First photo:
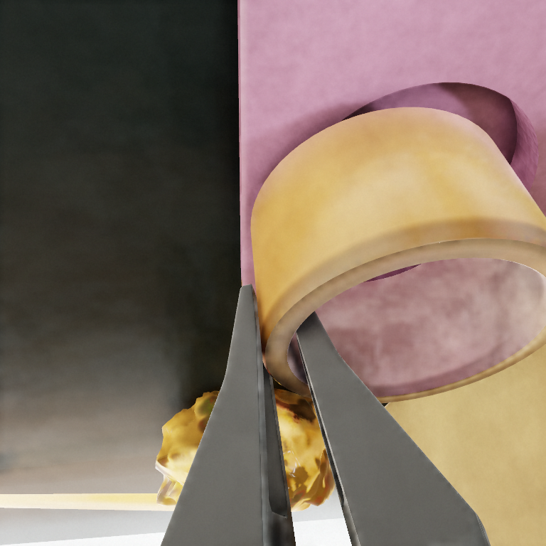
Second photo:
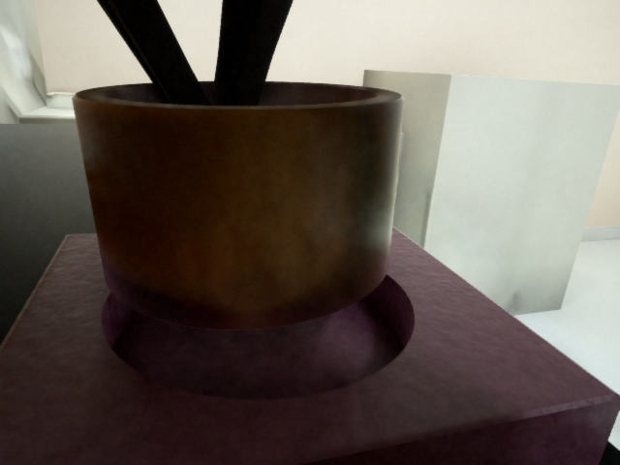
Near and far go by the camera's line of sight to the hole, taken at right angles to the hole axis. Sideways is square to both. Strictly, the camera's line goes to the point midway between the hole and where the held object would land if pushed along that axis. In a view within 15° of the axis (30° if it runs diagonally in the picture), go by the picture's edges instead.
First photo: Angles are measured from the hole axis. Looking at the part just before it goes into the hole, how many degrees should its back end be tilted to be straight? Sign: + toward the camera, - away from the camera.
+3°
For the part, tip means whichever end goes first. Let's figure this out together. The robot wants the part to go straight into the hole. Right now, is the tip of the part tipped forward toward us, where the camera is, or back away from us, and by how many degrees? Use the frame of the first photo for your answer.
Forward toward us, 3 degrees.
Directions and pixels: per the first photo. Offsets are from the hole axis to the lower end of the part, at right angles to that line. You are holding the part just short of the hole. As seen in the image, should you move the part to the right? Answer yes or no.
Yes
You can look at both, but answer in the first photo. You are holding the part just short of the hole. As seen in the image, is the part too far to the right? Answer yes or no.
No
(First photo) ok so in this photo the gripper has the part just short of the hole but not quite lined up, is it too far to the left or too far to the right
too far to the left
